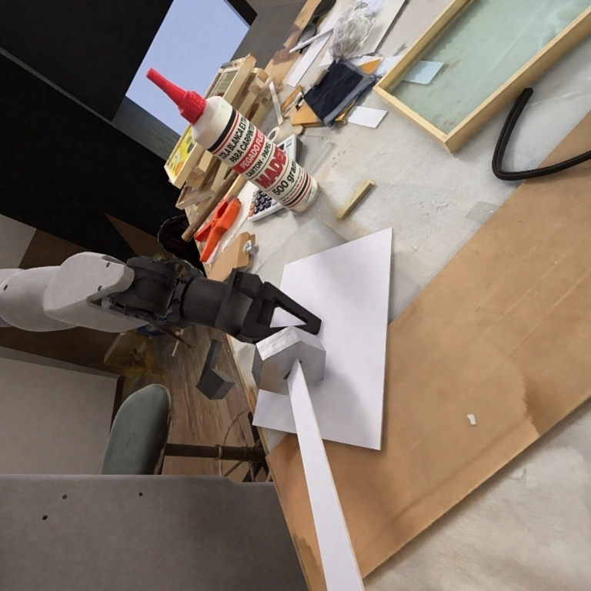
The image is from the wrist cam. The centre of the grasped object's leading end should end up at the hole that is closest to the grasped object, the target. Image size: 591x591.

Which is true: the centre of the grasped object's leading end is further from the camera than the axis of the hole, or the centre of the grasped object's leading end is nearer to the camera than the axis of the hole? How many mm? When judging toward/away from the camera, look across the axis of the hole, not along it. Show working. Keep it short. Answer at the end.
Leading end at (292, 369), hole at (292, 370)
Gap along the axis ≈ 6.1 mm
Pushed straight in, it lands at (290, 364)
Its miss has a component of 5.8 px nearer to the camera
Scale that way ≈ 0.66 px/mm
Offset = 5.8 / 0.66 = 8.8 mm
So: Nearer, 8.8 mm
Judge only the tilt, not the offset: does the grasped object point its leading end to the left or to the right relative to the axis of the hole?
Right
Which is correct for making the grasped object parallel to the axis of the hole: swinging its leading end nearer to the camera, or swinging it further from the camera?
Nearer
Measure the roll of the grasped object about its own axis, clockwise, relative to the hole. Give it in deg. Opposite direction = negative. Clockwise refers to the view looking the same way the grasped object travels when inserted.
-15
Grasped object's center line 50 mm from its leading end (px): (301, 404)
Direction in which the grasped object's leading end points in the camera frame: [-0.14, -0.32, 0.94]
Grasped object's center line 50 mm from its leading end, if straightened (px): (315, 415)
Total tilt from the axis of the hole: 22°
